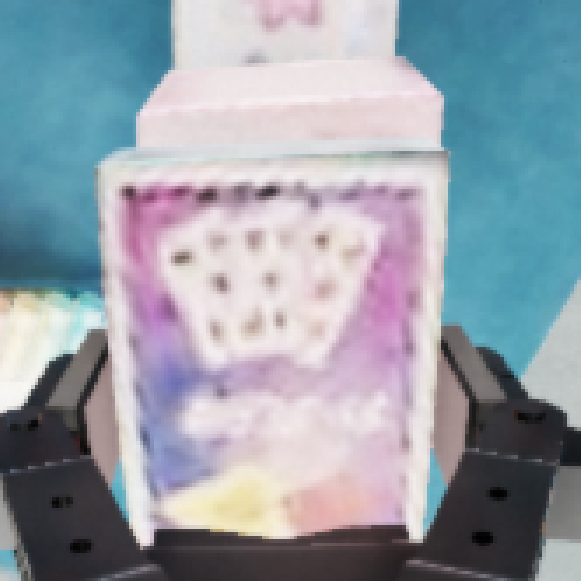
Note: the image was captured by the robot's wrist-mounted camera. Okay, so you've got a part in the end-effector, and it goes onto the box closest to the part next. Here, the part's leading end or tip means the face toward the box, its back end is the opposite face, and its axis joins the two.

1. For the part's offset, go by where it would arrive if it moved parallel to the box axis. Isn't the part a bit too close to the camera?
No
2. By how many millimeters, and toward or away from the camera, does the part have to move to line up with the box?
3 mm toward the camera.
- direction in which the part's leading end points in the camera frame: [-0.03, -0.26, 0.96]
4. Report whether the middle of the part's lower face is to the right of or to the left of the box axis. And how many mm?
left, 2 mm
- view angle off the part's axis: 25 degrees
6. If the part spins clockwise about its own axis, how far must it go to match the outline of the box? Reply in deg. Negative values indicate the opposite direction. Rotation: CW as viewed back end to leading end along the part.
0
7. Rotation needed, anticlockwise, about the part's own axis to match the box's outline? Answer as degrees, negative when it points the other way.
0
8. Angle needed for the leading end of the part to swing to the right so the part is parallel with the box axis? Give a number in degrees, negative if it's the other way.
0
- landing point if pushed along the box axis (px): [273, 321]
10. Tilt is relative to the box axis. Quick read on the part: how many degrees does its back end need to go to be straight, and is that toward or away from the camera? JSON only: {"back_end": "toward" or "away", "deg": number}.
{"back_end": "away", "deg": 8}
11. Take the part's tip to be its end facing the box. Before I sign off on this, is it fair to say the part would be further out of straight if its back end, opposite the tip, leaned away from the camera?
No
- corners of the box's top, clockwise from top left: [118, 96], [446, 95], [411, 472], [154, 475]
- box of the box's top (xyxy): [118, 95, 446, 475]
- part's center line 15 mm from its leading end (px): [274, 394]
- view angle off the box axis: 28 degrees
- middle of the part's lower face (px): [273, 362]
